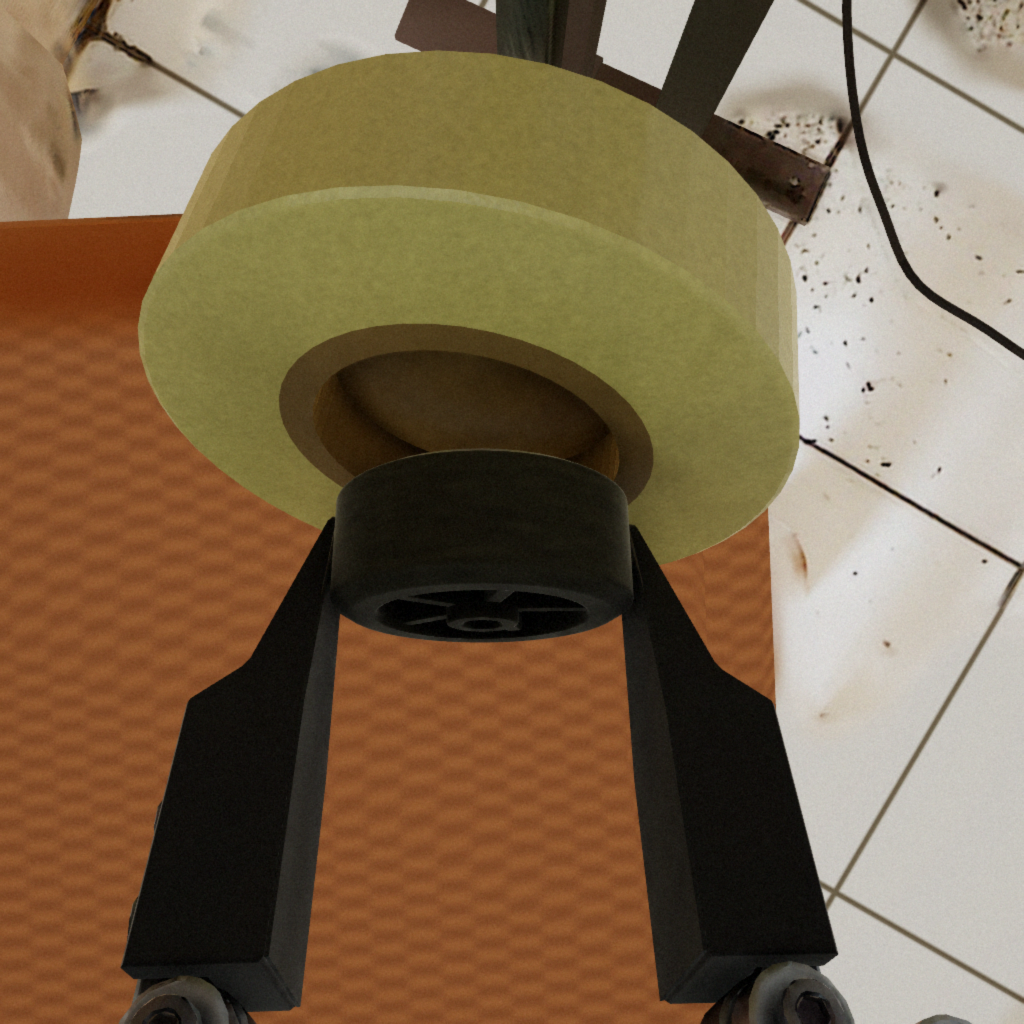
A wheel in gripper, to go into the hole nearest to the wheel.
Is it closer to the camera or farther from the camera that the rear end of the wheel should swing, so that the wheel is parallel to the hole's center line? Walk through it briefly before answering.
Leading end at (482, 494)
10 mm back along its center line: (482, 561)
If it were straight, that would be at (471, 556)
The difference has a component of 3.2 px farther from the camera
At about 2.91 px/mm, that's 3.2 / 2.91 = 1.1 mm
Its rear end leans asin(1.1 / 10) = 6° that way, so its leading end points closer to the camera
=> Closer

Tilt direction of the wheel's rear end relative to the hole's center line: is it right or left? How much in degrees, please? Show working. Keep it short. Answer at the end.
Leading end at (482, 494)
10 mm back along its center line: (482, 561)
If it were straight, that would be at (471, 556)
The difference has a component of 12.2 px right
At about 7.21 px/mm, that's 12.2 / 7.21 = 1.7 mm
Its rear end leans asin(1.7 / 10) = 10° that way, so its leading end points left
=> Right, 10°

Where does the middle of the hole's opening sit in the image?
(465, 450)

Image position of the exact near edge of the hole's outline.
(481, 355)

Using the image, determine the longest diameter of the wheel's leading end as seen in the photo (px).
265 px

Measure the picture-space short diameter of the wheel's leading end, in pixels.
98 px

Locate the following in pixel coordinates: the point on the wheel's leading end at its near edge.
(499, 438)

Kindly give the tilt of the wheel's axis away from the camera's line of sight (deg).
69°

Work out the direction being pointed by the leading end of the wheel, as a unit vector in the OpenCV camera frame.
[-0.01, -0.94, 0.35]

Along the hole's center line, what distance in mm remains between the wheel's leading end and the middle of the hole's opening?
7.1 mm

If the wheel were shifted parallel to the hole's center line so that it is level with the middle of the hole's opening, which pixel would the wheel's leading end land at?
(490, 452)
